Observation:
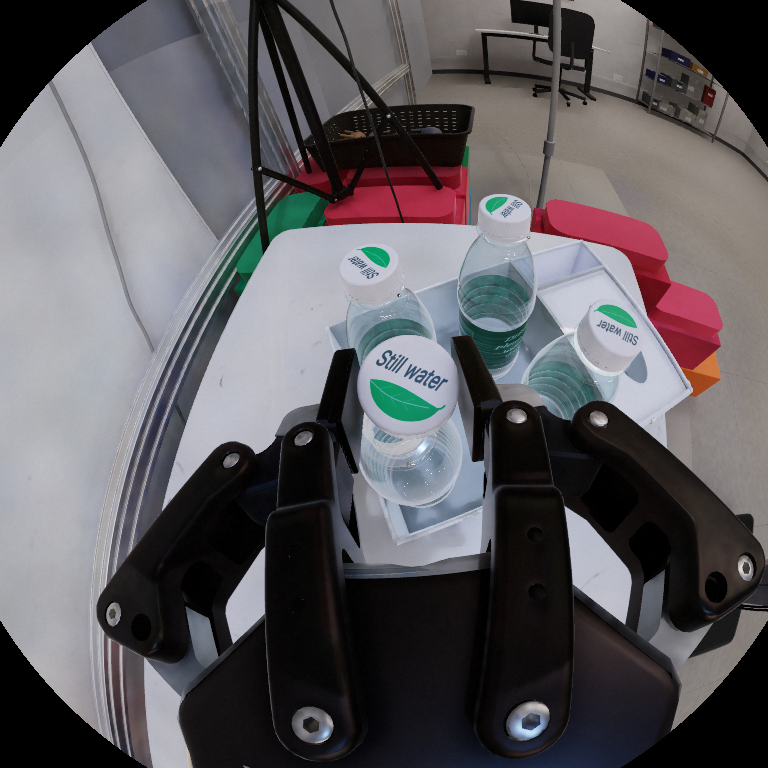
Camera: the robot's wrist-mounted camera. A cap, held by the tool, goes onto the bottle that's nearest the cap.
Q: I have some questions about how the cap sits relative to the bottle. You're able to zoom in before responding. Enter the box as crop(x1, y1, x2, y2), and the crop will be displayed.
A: crop(320, 350, 490, 520)
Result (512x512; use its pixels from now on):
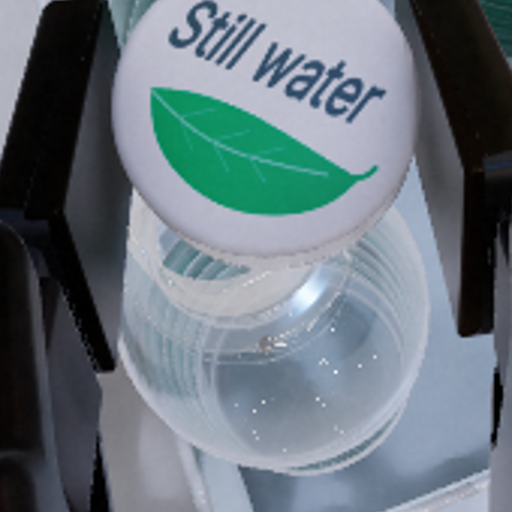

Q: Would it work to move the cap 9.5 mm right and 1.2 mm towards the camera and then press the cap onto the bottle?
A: No. That move goes the wrong way. Tilt the cap's top 11° away from the camera, pivoting on its lower end. Move the cap 9.5 mm left and 1.2 mm towards the camera. Then push it straight on.

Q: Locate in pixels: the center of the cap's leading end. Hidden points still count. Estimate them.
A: (271, 128)

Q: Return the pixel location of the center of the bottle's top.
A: (212, 195)

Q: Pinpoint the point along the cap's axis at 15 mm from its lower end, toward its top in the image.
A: (264, 99)

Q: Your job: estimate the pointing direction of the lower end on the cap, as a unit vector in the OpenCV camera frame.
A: [0.13, 0.22, 0.97]

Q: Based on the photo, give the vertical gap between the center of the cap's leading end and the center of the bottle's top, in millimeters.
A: 10.2 mm

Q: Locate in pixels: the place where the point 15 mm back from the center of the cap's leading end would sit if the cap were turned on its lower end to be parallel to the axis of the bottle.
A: (255, 72)
